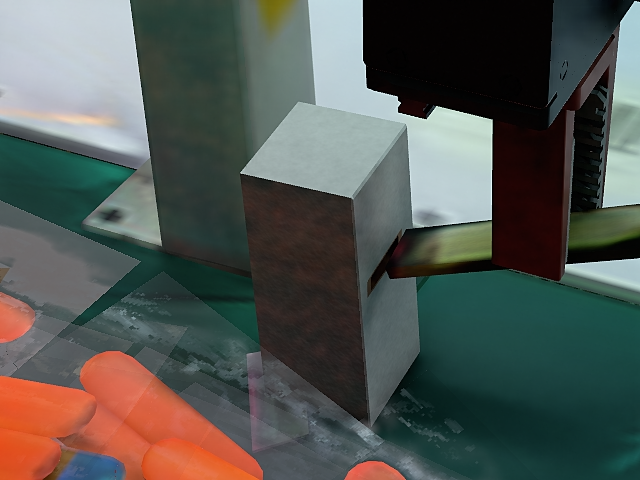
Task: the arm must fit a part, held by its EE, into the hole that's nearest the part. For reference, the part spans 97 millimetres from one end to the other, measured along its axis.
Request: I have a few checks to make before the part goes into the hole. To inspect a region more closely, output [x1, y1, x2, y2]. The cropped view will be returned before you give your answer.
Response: [310, 200, 520, 410]
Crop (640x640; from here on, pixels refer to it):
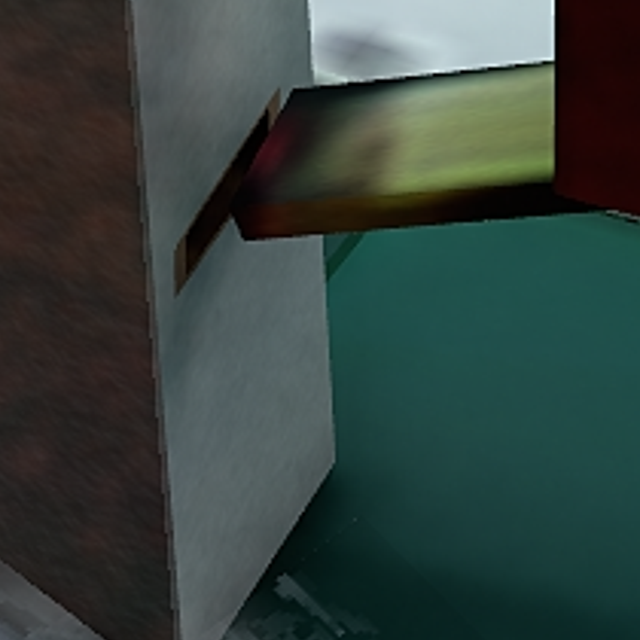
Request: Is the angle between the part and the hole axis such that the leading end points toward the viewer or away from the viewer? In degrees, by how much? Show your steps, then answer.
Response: If it were straight, the part would be seen about 70° from end-on
It's seen about 57° from end-on
Its tail end leans 70 - 57 = 13° toward the viewer, so its leading end points away from the viewer
So: Away, 13°
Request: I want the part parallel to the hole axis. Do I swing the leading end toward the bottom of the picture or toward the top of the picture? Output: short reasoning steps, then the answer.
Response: Leading end at (263, 164)
20 mm back along its center line: (448, 145)
If it were straight, that would be at (464, 211)
The difference has a component of 60.5 px toward the top of the picture
At about 11.05 px/mm, that's 60.5 / 11.05 = 5.5 mm
Its tail end leans asin(5.5 / 20) = 16° that way, so its leading end points toward the bottom of the picture
So: Up
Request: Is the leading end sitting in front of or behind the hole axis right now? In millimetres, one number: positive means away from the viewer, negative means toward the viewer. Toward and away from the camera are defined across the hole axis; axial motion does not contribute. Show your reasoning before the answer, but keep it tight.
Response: Leading end at (263, 164), hole at (227, 190)
Gap along the axis ≈ 3.7 mm
Pushed straight in, it lands at (226, 156)
Its miss has a component of 8.9 px toward the viewer
Scale that way ≈ 3.79 px/mm
Offset = 8.9 / 3.79 = 2.3 mm
So: -2.3
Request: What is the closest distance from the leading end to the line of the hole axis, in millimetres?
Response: 3.9 mm
